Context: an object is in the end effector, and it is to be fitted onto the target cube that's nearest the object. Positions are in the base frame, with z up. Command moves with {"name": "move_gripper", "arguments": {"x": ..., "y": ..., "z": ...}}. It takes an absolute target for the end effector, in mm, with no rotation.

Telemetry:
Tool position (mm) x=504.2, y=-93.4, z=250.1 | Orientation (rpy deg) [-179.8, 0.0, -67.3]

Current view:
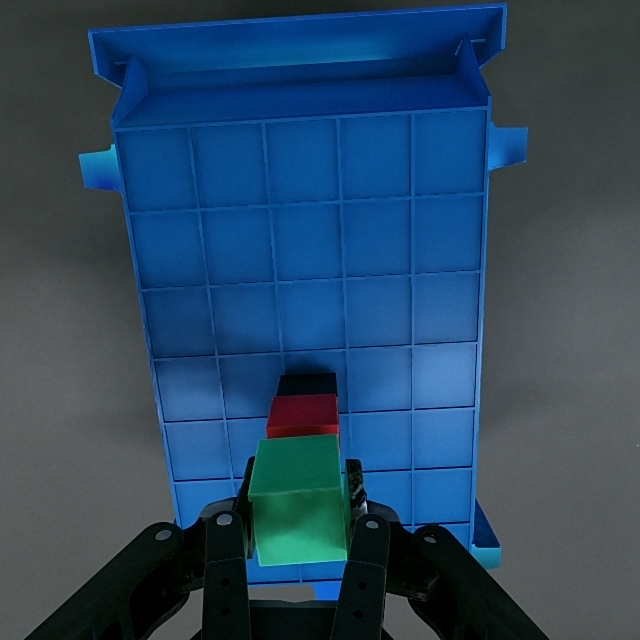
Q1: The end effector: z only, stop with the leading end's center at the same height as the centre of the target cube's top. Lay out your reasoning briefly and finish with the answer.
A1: Now at x=504.2, y=-93.4, z=250.1
Move by x=0.0, y=0.0, z=-15.3
x: 504.2 + 0.0 = 504.2
y: -93.4 + 0.0 = -93.4
z: 250.1 - 15.3 = 234.8
Answer: {"name": "move_gripper", "arguments": {"x": 504.2, "y": -93.4, "z": 234.8}}
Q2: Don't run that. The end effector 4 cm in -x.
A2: {"name": "move_gripper", "arguments": {"x": 464.2, "y": -93.4, "z": 250.1}}
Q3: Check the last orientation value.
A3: [-179.8, 0.0, -67.3]
